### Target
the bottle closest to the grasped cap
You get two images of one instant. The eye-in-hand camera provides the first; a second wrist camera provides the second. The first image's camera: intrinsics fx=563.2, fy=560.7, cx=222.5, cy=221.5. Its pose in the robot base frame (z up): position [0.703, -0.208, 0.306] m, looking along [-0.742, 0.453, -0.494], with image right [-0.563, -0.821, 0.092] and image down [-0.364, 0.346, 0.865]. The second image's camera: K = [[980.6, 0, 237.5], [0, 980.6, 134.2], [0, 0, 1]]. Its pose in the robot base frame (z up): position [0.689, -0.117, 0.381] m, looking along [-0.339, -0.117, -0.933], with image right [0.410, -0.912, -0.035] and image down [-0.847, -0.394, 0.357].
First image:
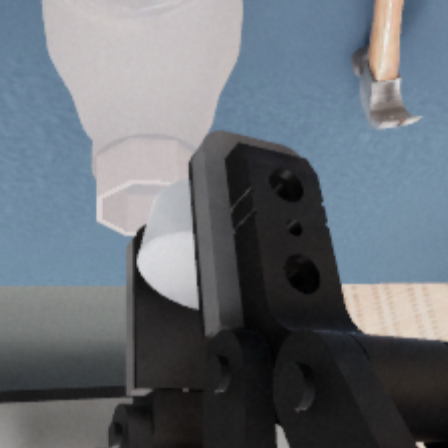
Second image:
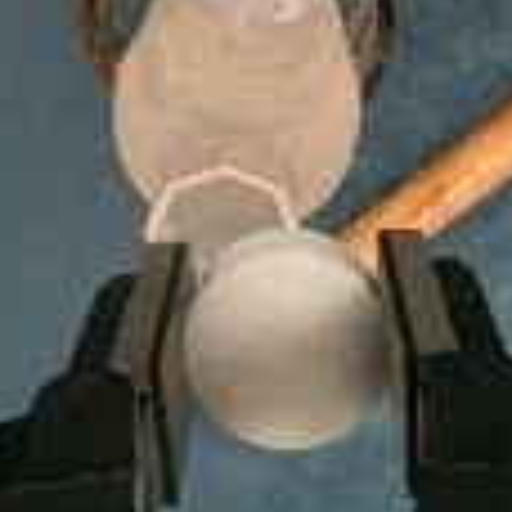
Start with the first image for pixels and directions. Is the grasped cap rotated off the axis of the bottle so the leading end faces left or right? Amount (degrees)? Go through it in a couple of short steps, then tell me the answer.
Leading end at [222, 223]
10 mm back along its center line: [214, 262]
If it were straight, that would be at [226, 265]
The difference has a component of 11.7 px left
At about 4.93 px/mm, that's 11.7 / 4.93 = 2.4 mm
Its rear end leans asin(2.4 / 10) = 14° that way, so its leading end points right
So: 14° right

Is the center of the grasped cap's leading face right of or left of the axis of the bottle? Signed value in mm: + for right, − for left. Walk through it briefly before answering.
Leading end at [222, 223], bottle at [150, 210]
Gap along the axis ≈ 6.4 mm
Pushed straight on, it lands at [219, 197]
Its miss has a component of 69.9 px right
Scale that way ≈ 4.57 px/mm
Offset = 69.9 / 4.57 = 15.3 mm
So: 15.3

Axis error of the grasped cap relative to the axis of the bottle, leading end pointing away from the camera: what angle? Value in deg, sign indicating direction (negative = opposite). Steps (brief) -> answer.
If it were straight, the grasped cap would be seen about 61° from end-on
It's seen about 55° from end-on
Its rear end leans 61 - 55 = 6° toward the camera, so its leading end points away from the camera
So: 6

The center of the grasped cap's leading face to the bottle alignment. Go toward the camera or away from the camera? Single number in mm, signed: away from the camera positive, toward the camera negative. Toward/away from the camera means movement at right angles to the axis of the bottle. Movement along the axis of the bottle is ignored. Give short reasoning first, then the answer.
The first image: leading end at [222, 223], bottle at [150, 210]
The second image: leading end at [288, 322], bottle at [223, 237]
Let g be the gap along the axis, d the offset away from the first image's camera, and s the offset to the right in the first image
s ≈ 15.3 mm
In the first image it looks 3.2 mm out along the axis: 0.85 g + 0.52 d - 0.04 s = 3.2
In the second image it looks 11.6 mm across the axis (right is positive): -0.81 d + 0.59 s = 11.6
Solving: g = 6.4 mm, d = -3.2 mm
So: 3.2
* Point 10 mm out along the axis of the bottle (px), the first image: [151, 250]
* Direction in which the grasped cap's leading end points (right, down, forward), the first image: [0.14, -0.80, 0.58]
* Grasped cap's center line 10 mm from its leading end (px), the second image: [287, 342]
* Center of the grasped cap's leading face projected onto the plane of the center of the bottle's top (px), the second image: [287, 301]
